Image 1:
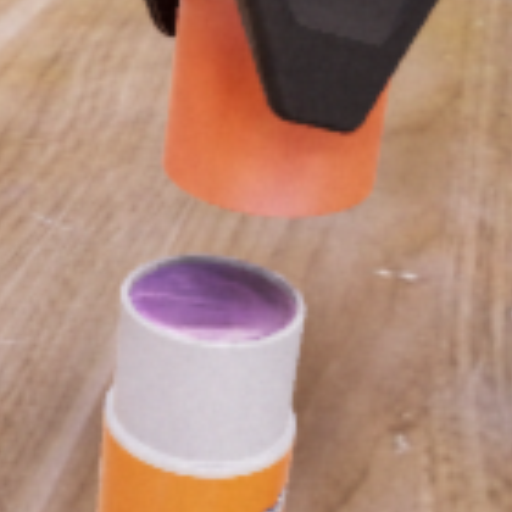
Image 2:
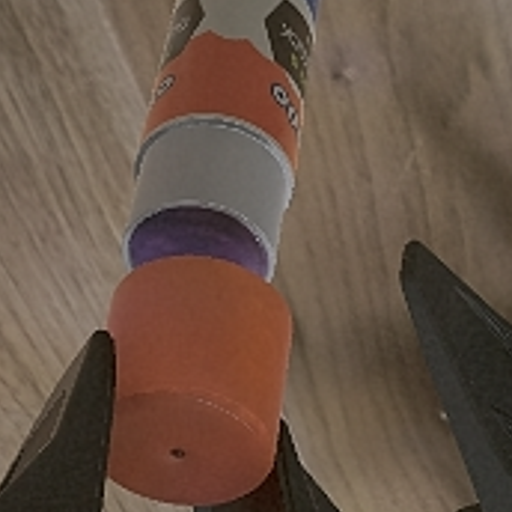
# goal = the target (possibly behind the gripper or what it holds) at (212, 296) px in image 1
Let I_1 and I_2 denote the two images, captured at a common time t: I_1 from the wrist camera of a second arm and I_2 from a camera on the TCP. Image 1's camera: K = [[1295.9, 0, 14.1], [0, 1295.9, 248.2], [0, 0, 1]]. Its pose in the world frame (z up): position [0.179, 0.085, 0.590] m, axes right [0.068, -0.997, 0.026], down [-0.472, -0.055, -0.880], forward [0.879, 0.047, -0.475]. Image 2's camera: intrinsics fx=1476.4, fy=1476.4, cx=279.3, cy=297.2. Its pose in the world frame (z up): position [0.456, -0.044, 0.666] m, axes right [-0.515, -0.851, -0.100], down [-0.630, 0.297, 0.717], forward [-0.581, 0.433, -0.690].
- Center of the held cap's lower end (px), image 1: (267, 169)
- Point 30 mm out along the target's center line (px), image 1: (236, 86)
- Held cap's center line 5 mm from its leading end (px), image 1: (271, 134)
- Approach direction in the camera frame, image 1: [-0.03, 0.88, 0.47]
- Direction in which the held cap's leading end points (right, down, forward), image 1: [-0.03, 0.87, 0.49]
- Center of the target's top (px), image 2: (197, 259)
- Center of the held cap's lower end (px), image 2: (201, 319)
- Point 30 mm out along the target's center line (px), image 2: (168, 404)
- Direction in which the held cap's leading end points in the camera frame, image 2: [0.09, -0.73, 0.68]
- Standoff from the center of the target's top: 17.8 mm
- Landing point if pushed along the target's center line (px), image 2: (216, 236)
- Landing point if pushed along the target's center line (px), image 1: (251, 288)
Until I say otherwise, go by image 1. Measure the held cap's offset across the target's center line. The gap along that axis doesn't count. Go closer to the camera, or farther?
Closer.
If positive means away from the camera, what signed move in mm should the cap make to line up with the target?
-3.6 mm
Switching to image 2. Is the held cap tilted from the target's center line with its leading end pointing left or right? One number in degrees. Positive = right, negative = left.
-1
